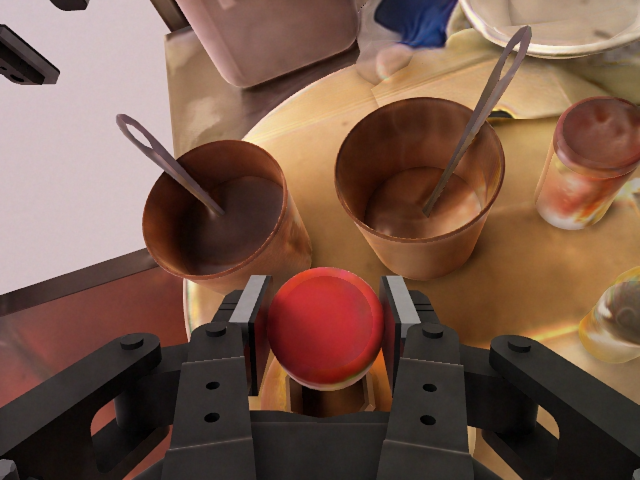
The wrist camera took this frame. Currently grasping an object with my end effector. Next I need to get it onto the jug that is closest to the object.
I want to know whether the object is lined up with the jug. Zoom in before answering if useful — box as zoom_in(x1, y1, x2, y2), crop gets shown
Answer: zoom_in(160, 170, 470, 480)
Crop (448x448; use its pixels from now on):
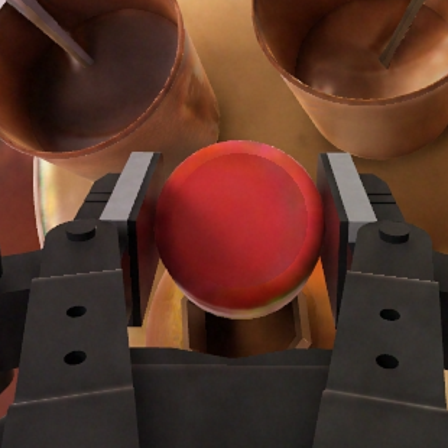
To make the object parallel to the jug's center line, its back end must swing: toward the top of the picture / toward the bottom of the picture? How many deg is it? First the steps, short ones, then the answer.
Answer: Leading end at [240, 239]
20 mm back along its center line: [239, 219]
If it were straight, that would be at [218, 219]
The difference has a component of 1.1 px toward the bottom of the picture
At about 4.77 px/mm, that's 1.1 / 4.77 = 0.2 mm
Its back end leans asin(0.2 / 20) = 1° that way, so its leading end points toward the top of the picture
=> 1° up
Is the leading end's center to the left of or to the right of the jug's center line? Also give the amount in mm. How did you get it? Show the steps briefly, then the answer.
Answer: Leading end at [240, 239], jug at [240, 318]
Gap along the axis ≈ 7.1 mm
Pushed straight on, it lands at [247, 245]
Its miss has a component of 7.8 px to the right
Scale that way ≈ 4.1 px/mm
Offset = 7.8 / 4.1 = 1.9 mm
=> 1.9 mm right
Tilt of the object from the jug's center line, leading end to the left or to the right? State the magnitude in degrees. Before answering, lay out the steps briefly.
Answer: Leading end at [240, 239]
20 mm back along its center line: [239, 219]
If it were straight, that would be at [218, 219]
The difference has a component of 20.4 px to the right
At about 4.7 px/mm, that's 20.4 / 4.7 = 4.3 mm
Its back end leans asin(4.3 / 20) = 12° that way, so its leading end points to the left
=> 12° left
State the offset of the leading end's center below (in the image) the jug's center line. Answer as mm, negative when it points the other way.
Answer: -16.8
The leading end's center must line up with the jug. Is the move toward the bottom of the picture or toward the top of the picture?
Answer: Down
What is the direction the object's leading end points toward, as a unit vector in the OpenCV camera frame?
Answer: [0.02, 0.39, 0.92]
